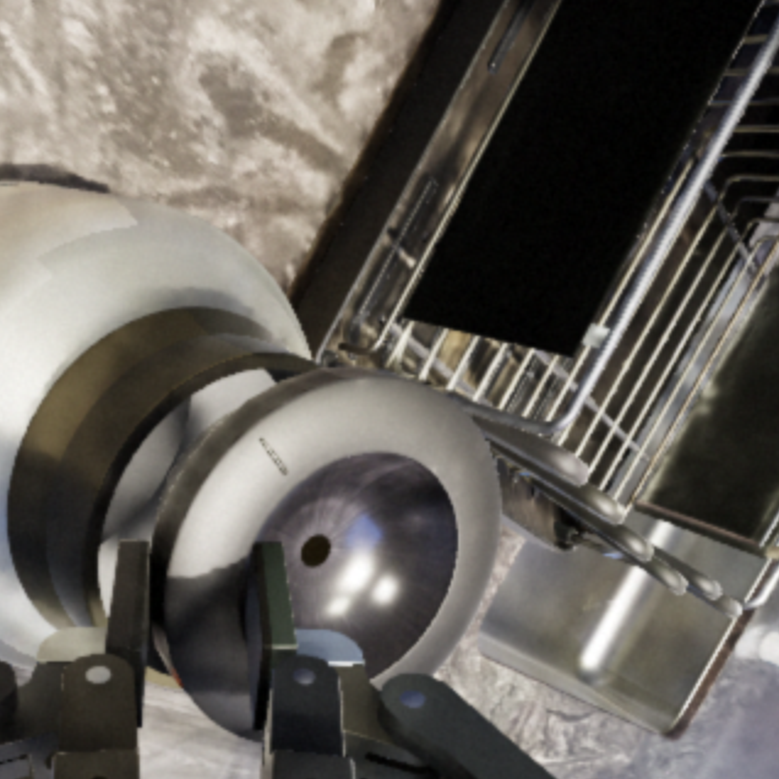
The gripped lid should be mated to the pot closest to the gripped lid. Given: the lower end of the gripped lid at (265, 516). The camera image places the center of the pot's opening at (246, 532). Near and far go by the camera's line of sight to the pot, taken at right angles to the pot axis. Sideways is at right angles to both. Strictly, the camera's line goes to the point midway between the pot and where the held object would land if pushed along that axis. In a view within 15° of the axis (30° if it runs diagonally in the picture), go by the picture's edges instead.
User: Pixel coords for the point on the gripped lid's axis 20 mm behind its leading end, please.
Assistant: (304, 543)
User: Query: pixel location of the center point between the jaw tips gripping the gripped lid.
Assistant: (198, 575)
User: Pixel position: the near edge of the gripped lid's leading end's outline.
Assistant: (175, 460)
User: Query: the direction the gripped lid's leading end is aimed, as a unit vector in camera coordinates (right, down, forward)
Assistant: [-0.44, -0.33, 0.84]
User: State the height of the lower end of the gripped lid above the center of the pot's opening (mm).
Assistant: 7.7
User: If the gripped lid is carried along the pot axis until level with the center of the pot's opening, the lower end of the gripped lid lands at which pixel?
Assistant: (248, 506)
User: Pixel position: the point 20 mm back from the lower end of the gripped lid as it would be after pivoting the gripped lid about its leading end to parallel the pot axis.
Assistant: (314, 544)
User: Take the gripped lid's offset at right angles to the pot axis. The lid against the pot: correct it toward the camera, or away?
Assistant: away
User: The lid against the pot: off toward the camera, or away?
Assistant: toward the camera
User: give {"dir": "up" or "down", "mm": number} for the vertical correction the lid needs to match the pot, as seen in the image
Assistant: {"dir": "down", "mm": 6.3}
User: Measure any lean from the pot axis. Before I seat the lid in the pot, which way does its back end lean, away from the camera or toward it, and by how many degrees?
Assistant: Toward the camera, by 9 degrees.
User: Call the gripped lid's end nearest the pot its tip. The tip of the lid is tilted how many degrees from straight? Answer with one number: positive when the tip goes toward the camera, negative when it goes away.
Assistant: -9°
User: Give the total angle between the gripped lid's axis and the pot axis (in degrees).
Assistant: 9
